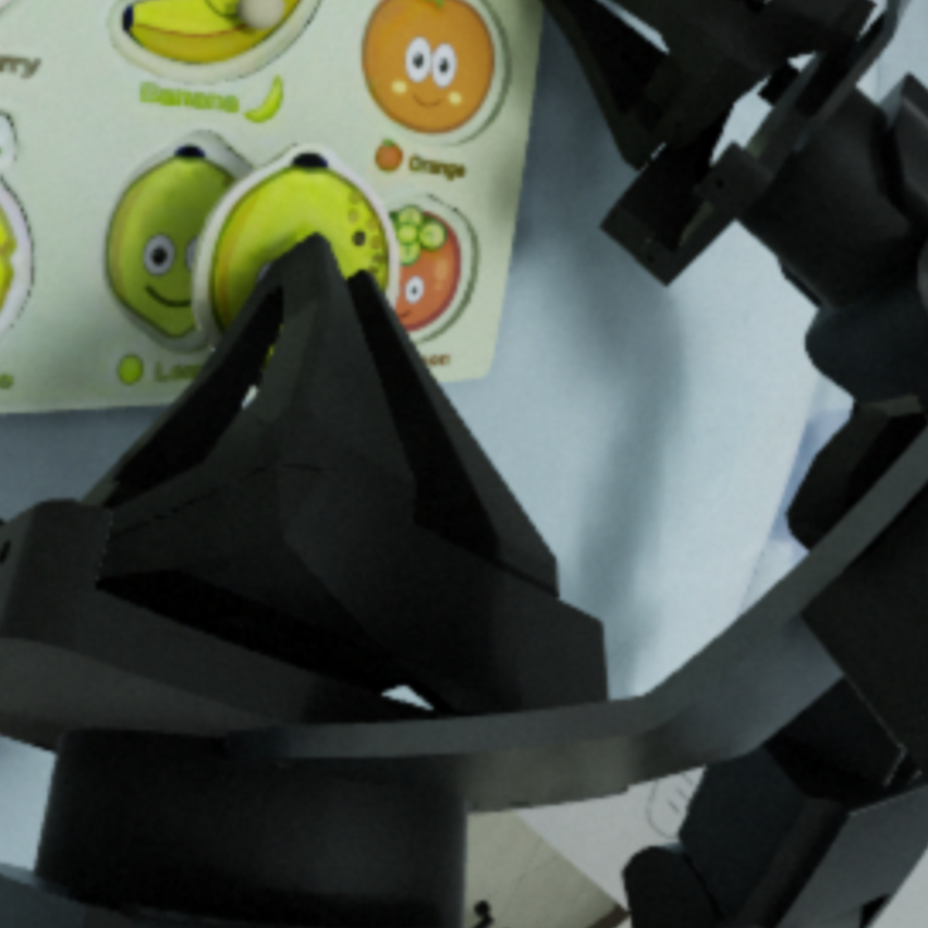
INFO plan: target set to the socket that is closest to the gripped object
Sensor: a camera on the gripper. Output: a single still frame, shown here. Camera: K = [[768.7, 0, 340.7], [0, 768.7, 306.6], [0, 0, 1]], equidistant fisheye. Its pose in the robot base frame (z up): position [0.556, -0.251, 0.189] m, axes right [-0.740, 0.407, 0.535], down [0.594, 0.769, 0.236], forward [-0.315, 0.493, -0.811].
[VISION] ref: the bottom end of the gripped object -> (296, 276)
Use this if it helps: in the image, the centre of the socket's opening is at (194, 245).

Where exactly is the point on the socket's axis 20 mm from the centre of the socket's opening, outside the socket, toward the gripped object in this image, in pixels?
(225, 260)

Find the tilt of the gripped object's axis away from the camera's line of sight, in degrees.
25

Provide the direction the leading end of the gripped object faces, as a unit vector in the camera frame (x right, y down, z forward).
[-0.45, -0.19, 0.87]

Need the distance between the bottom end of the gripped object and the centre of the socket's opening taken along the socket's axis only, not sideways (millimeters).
38

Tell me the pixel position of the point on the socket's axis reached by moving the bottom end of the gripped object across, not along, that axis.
(258, 275)

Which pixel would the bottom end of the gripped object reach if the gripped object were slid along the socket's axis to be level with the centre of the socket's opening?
(227, 247)

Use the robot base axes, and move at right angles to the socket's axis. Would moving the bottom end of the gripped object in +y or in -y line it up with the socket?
-y

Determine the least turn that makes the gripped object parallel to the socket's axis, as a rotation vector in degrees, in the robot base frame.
[-6, -3, 0]

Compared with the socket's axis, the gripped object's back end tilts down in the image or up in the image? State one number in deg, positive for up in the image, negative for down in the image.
+1

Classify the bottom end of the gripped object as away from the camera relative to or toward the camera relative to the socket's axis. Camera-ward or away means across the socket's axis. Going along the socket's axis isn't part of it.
away

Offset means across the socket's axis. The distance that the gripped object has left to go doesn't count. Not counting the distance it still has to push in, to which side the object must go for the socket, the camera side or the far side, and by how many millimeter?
To the camera side, 9 mm.

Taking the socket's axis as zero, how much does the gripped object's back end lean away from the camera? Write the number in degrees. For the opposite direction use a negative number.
-7

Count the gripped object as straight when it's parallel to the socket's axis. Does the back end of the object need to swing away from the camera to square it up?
Yes

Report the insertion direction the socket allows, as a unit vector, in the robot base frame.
[0.00, 0.00, -1.00]

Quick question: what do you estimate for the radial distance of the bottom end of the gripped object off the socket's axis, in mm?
9
